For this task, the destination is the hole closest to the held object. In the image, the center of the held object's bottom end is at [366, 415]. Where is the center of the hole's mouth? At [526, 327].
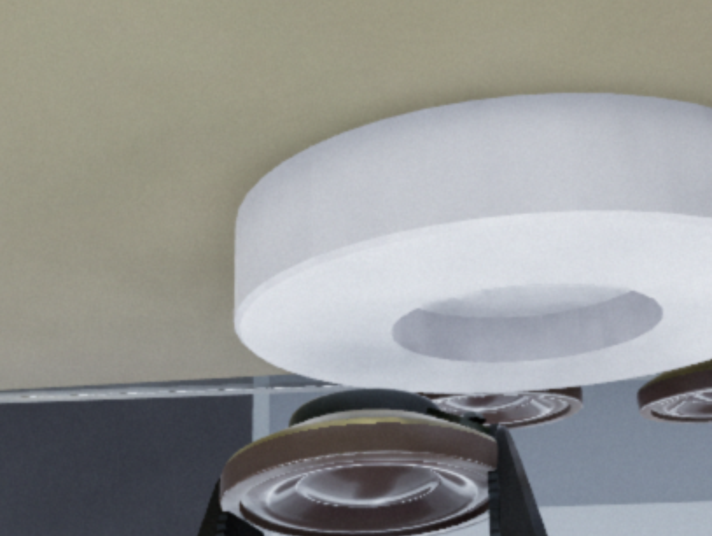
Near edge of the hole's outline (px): [534, 283]
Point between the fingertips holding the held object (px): [367, 449]
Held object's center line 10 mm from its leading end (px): [369, 499]
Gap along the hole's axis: 10 mm
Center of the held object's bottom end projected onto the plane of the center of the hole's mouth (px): [364, 333]

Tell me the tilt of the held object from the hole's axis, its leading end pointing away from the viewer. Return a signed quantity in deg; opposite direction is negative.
+10

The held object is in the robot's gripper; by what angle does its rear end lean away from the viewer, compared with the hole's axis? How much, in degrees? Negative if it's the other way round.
-10

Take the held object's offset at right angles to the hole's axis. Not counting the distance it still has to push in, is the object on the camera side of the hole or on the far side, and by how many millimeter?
On the camera side, 1 mm.

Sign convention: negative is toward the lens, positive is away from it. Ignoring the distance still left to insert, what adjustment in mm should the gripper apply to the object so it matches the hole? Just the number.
1

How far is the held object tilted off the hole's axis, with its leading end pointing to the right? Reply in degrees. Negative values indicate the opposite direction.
-1
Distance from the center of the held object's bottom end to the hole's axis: 20 mm
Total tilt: 10°
